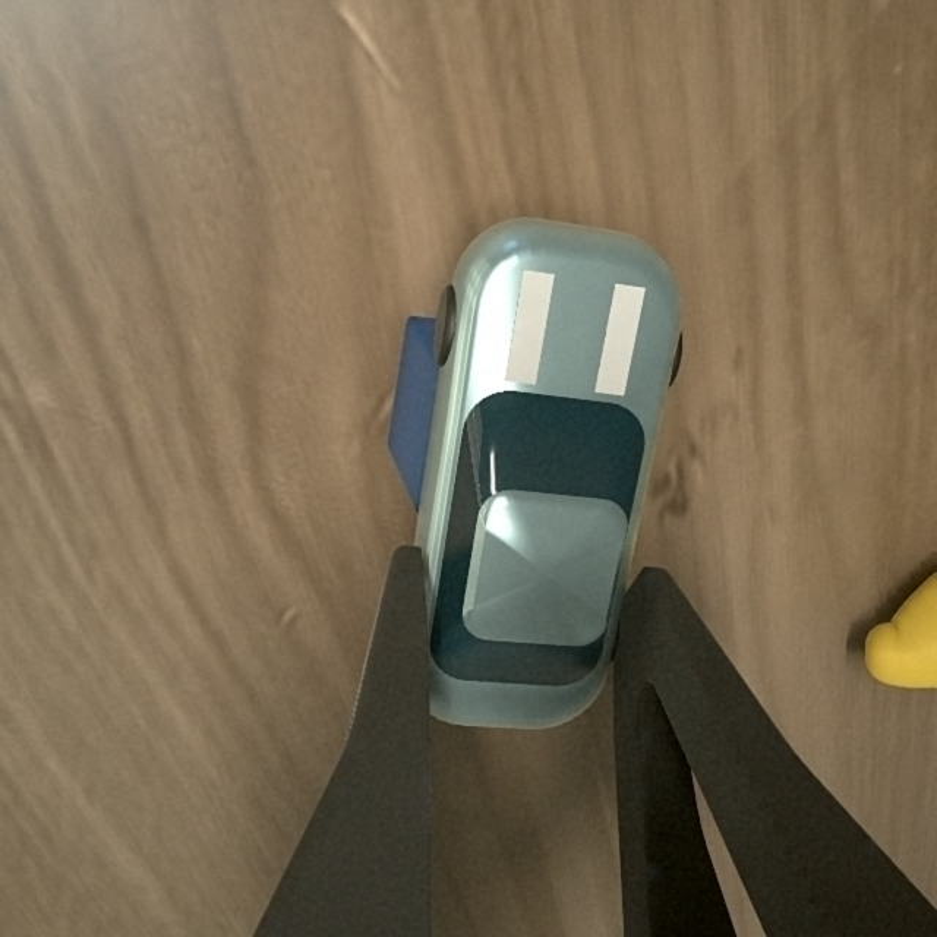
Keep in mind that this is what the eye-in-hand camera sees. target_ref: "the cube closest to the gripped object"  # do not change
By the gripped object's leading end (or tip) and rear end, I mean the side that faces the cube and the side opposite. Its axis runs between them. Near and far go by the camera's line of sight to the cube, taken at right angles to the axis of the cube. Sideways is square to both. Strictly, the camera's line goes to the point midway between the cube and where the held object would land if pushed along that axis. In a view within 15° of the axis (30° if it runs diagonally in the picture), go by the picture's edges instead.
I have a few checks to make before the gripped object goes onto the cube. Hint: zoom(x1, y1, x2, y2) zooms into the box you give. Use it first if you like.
zoom(280, 220, 780, 720)
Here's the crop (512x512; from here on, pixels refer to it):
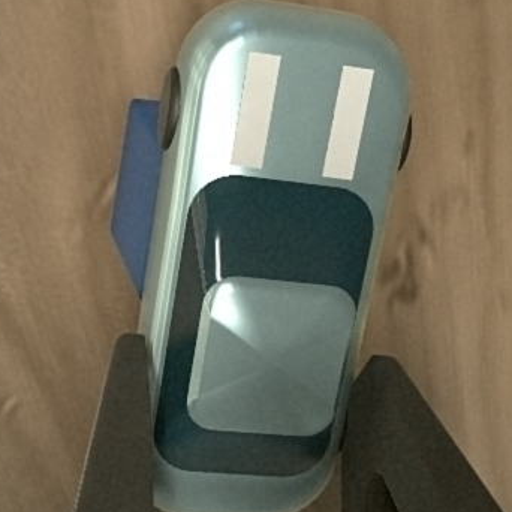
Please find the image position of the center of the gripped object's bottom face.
(248, 261)
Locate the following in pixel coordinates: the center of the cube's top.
(231, 234)
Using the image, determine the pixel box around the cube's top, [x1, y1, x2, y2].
[137, 149, 327, 309]
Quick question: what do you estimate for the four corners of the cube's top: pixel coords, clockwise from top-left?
(163, 149), (327, 161), (290, 309), (137, 307)
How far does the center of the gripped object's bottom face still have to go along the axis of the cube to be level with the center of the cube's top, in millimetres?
8.5 mm
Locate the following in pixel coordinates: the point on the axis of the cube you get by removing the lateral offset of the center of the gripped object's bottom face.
(249, 260)
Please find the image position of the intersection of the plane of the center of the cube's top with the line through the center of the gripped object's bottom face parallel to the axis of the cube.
(230, 236)
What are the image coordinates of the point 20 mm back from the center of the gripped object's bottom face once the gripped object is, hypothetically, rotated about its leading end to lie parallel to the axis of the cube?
(299, 335)
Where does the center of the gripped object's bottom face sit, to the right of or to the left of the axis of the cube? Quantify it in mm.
Left, 0.2 mm
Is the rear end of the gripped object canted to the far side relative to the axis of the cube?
No
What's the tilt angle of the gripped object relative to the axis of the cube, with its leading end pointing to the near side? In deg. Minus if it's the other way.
-14
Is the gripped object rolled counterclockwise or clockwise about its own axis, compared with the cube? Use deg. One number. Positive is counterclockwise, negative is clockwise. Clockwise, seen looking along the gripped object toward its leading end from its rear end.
-1
